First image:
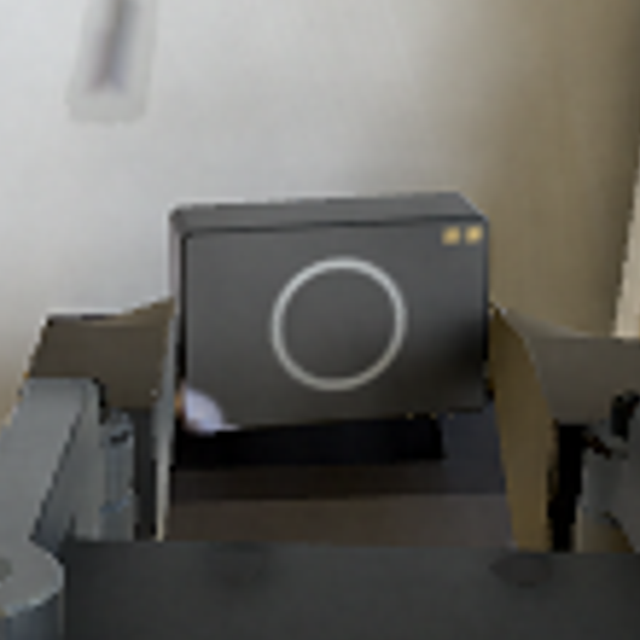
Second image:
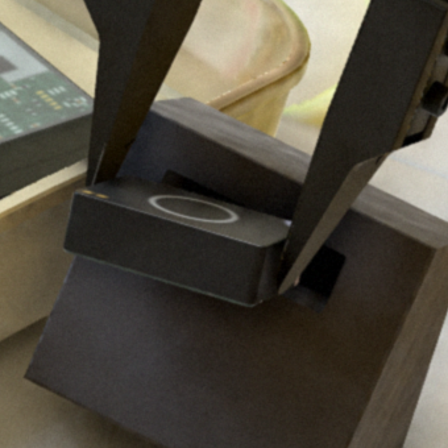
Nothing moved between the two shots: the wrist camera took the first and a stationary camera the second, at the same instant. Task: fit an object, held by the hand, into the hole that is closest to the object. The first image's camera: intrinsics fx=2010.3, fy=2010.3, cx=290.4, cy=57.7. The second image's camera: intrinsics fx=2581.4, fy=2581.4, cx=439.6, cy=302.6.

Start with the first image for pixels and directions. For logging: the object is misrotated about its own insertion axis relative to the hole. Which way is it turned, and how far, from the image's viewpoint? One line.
counterclockwise 10 degrees

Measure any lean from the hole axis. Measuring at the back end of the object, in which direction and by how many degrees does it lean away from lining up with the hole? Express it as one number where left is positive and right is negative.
-2°

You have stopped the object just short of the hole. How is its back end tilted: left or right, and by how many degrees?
Right, 2°

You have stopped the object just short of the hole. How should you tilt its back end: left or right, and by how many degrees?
Left, 2°

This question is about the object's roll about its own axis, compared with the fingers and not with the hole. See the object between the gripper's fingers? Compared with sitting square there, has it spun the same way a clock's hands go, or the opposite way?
It has spun the opposite way to a clock's hands, by 11°.

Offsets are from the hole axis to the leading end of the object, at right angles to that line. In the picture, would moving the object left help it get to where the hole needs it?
Yes

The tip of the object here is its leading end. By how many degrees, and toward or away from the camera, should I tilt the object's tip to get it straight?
4 degrees, away from the camera.

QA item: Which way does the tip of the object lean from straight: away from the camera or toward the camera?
The tip leans 4° toward the camera.

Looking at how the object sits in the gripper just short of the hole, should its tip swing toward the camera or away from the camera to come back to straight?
Its tip should swing 4° away from the camera.
